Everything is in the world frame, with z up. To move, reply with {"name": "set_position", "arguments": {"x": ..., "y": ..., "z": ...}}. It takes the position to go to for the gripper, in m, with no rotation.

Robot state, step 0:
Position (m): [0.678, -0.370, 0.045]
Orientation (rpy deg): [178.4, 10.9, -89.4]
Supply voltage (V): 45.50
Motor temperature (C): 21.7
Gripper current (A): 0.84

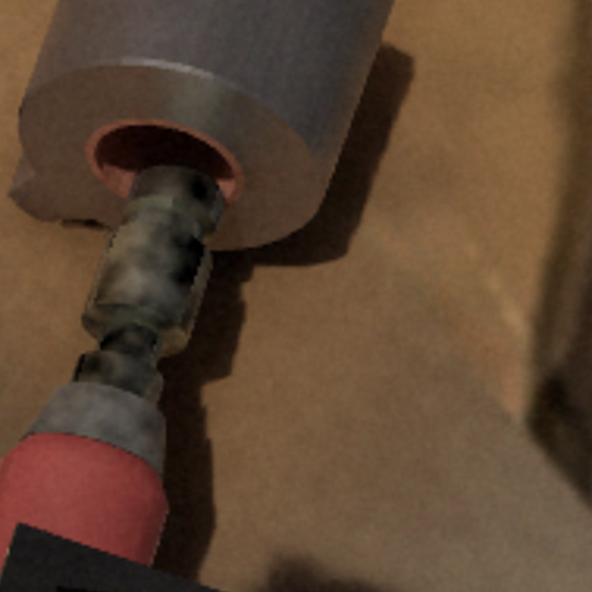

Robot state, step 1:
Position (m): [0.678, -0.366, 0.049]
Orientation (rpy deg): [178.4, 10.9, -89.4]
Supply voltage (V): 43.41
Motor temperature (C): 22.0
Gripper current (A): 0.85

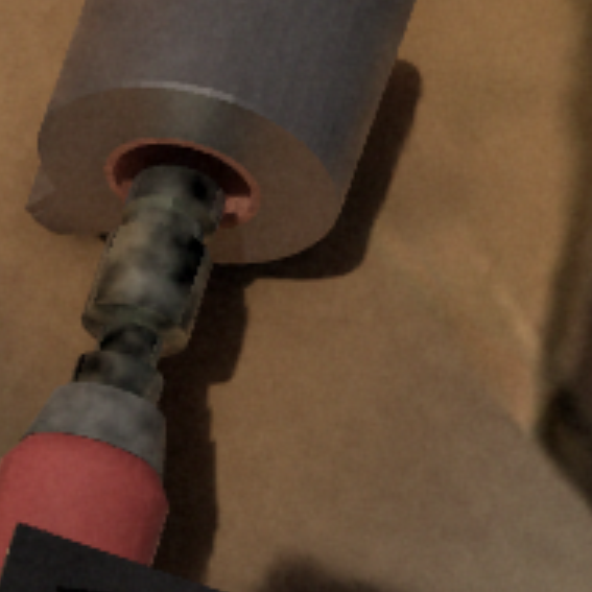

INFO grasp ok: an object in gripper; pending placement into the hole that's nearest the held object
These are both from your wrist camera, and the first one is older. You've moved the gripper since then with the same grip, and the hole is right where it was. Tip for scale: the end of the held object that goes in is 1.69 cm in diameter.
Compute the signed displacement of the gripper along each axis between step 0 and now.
[0.000, 0.004, 0.004]
